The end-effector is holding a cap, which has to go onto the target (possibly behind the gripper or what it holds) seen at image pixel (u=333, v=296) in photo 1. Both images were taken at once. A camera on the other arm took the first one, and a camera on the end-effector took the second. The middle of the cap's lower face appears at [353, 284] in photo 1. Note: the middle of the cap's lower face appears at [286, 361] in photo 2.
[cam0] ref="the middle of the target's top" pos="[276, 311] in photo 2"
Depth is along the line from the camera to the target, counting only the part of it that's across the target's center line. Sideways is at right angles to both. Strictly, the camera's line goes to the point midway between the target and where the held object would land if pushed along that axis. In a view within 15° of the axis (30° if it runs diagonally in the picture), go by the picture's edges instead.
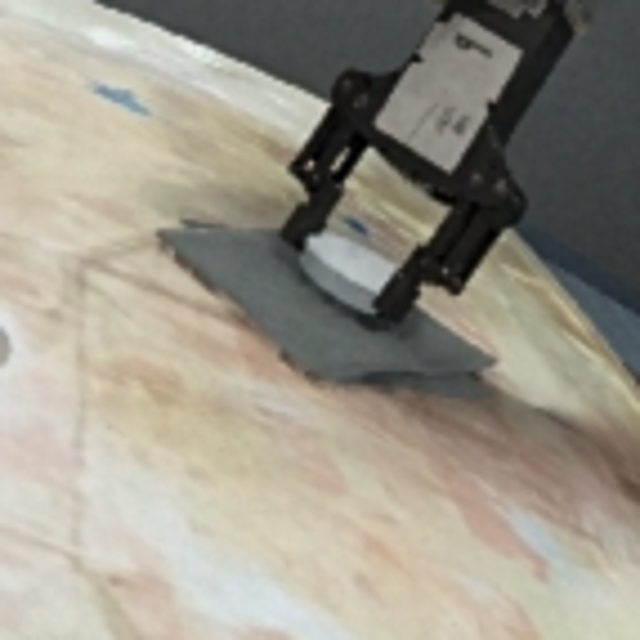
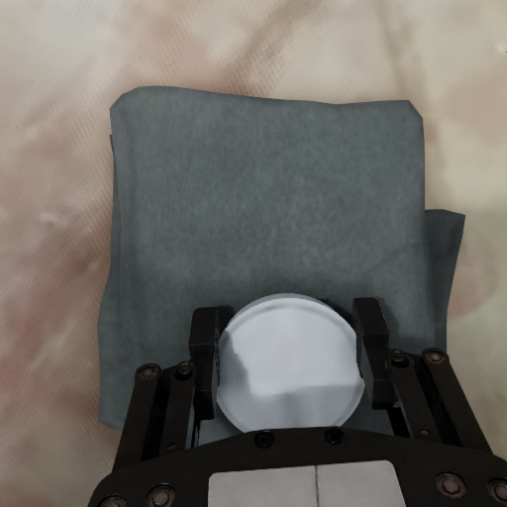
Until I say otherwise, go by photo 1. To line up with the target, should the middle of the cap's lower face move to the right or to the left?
Left

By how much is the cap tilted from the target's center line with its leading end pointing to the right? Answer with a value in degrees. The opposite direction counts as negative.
2

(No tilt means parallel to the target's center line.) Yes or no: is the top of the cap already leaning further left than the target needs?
yes

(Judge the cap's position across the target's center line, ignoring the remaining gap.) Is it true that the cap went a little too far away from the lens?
Yes

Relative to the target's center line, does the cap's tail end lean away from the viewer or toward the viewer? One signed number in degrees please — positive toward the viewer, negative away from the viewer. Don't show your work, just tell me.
3
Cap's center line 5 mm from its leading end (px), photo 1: [357, 274]
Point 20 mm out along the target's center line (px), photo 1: [353, 255]
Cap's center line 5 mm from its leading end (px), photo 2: [287, 367]
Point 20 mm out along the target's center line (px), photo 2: [278, 334]
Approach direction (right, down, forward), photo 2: [0.00, -0.23, 0.97]
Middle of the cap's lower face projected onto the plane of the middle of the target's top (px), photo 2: [285, 356]
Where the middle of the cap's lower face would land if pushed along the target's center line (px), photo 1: [348, 293]
